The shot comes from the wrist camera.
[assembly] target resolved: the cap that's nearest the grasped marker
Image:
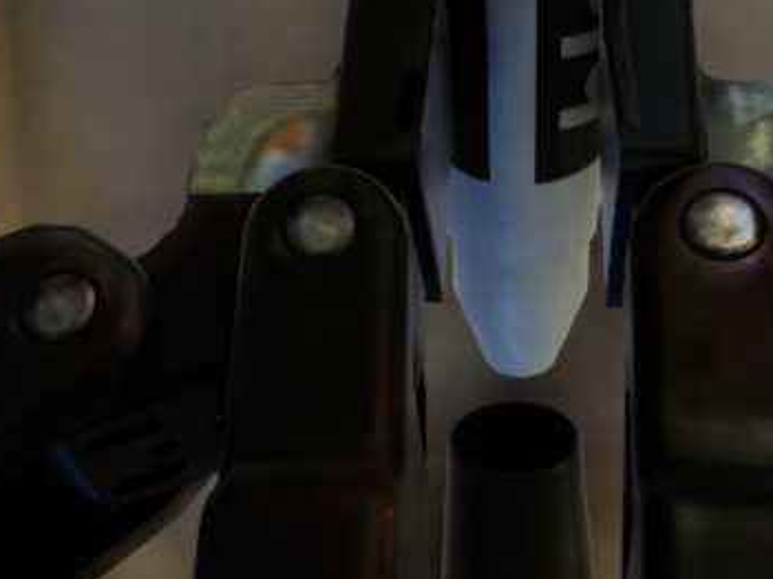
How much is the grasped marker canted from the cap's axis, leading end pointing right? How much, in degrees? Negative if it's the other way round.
-1
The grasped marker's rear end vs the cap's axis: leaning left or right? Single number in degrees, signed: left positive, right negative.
-1
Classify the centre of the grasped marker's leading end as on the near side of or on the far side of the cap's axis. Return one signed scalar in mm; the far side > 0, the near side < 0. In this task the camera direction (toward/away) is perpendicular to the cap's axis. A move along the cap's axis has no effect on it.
-6
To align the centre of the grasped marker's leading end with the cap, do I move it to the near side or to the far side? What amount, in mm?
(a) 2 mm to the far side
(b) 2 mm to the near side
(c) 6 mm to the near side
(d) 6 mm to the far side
d
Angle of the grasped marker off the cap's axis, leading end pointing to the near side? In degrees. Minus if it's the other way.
-10
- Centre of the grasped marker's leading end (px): (520, 352)
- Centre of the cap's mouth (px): (514, 437)
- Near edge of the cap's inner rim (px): (515, 474)
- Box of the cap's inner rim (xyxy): [453, 403, 575, 473]
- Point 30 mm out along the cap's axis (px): (508, 211)
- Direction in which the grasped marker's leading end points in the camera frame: [0.02, 0.83, 0.56]
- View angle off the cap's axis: 55°
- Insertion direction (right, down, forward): [0.04, 0.91, 0.40]
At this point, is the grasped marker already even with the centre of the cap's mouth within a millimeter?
No
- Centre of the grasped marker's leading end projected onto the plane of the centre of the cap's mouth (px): (523, 468)
